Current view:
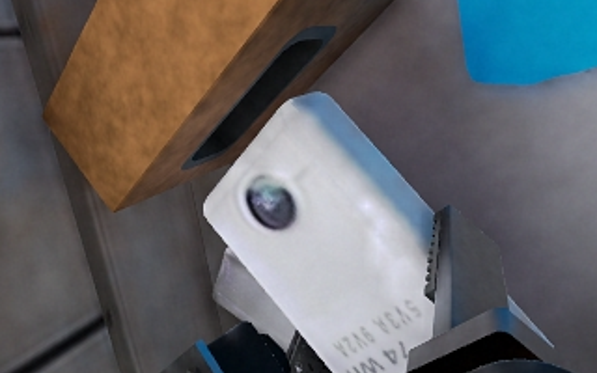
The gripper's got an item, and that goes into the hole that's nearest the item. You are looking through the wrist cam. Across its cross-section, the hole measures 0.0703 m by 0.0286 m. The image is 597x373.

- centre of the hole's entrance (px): (254, 104)
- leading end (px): (253, 149)
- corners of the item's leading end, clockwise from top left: (284, 96), (315, 87), (231, 187), (198, 203)
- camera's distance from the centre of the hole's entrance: 18.3 cm
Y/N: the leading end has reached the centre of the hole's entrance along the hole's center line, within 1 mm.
no
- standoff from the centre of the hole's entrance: 14 mm
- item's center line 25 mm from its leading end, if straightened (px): (293, 200)
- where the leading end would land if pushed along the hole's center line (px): (232, 121)
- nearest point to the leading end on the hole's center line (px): (275, 132)
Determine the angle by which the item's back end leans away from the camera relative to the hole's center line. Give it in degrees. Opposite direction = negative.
-2.1
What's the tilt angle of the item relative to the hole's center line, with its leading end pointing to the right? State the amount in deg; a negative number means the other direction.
-2.9
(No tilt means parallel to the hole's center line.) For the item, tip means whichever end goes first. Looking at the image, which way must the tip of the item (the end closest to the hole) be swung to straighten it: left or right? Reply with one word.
right
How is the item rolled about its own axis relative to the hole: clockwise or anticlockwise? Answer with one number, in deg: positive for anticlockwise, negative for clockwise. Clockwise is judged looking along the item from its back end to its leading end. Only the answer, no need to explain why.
1.5
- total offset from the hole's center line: 11 mm
